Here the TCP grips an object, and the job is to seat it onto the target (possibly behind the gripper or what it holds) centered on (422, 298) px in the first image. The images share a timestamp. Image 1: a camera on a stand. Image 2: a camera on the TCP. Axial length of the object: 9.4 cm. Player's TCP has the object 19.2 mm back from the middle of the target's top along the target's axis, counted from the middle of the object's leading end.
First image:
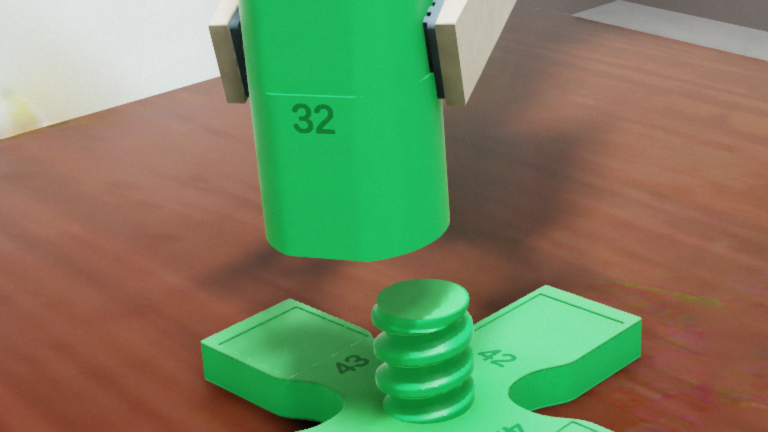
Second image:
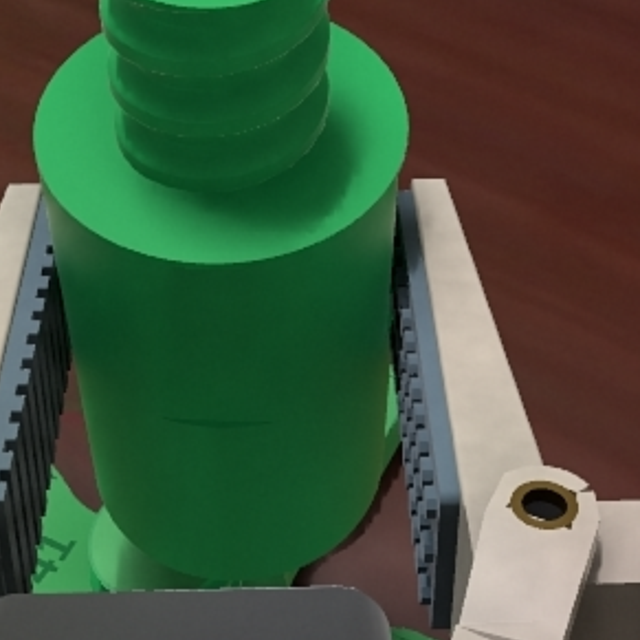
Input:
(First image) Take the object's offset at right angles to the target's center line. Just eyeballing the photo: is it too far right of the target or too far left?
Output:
It's too far left.
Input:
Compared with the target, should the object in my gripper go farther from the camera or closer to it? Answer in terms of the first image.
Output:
It should go closer to the camera.
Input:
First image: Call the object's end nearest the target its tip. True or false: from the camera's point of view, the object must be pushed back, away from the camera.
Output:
False
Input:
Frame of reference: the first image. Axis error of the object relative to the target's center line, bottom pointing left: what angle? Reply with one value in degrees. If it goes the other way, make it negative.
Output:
-1
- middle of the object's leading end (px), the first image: (357, 224)
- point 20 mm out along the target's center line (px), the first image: (419, 219)
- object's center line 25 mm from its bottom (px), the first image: (348, 120)
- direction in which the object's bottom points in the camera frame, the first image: [0.08, 0.92, 0.38]
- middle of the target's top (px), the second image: (157, 537)
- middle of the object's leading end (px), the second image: (239, 448)
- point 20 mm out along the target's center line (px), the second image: (144, 466)
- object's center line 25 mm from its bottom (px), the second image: (234, 345)
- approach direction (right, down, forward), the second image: [0.01, 0.68, 0.73]
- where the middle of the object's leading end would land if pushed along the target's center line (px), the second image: (246, 517)
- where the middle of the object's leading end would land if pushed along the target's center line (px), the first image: (362, 300)
